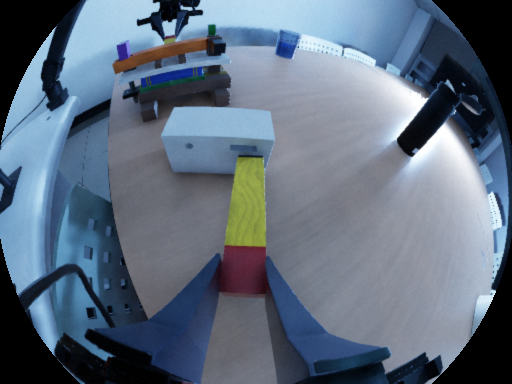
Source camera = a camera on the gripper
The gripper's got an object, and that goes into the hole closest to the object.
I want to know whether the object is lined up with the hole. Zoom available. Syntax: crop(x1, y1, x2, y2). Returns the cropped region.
crop(170, 120, 320, 270)
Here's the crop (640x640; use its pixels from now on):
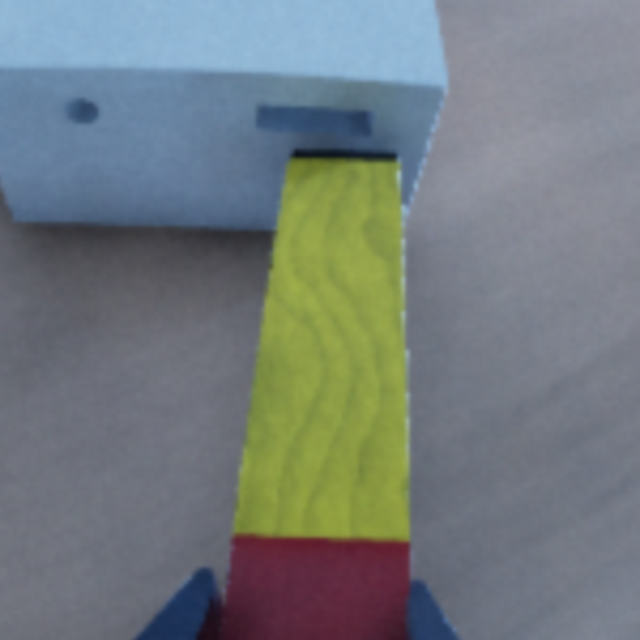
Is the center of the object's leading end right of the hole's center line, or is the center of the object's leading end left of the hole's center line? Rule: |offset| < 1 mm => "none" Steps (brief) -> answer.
Leading end at (344, 152), hole at (315, 120)
Gap along the axis ≈ 5.0 mm
Pushed straight in, it lands at (344, 136)
Its miss has a component of 28.9 px right
Scale that way ≈ 4.2 px/mm
Offset = 28.9 / 4.2 = 6.9 mm
Answer: Right
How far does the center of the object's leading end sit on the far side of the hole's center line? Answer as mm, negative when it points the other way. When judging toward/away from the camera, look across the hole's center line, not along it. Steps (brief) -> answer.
Leading end at (344, 152), hole at (315, 120)
Gap along the axis ≈ 5.0 mm
Pushed straight in, it lands at (344, 136)
Its miss has a component of 17.1 px farther from the camera
Scale that way ≈ 2.86 px/mm
Offset = 17.1 / 2.86 = 6.0 mm
Answer: 6.0
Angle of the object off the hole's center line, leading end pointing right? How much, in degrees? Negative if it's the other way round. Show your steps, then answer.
Leading end at (344, 152)
50 mm back along its center line: (335, 311)
If it were straight, that would be at (351, 339)
The difference has a component of 16.1 px left
At about 5.09 px/mm, that's 16.1 / 5.09 = 3.2 mm
Its rear end leans asin(3.2 / 50) = 4° that way, so its leading end points right
Answer: 4
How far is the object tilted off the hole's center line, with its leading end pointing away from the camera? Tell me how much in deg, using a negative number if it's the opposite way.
11
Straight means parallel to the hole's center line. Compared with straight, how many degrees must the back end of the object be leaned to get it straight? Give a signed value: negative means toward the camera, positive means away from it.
+11°
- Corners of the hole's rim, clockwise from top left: (257, 104), (375, 111), (370, 136), (255, 129)
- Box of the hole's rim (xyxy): [255, 104, 375, 136]
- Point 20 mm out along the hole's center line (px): (315, 185)
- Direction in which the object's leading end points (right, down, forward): [0.02, -0.75, 0.66]
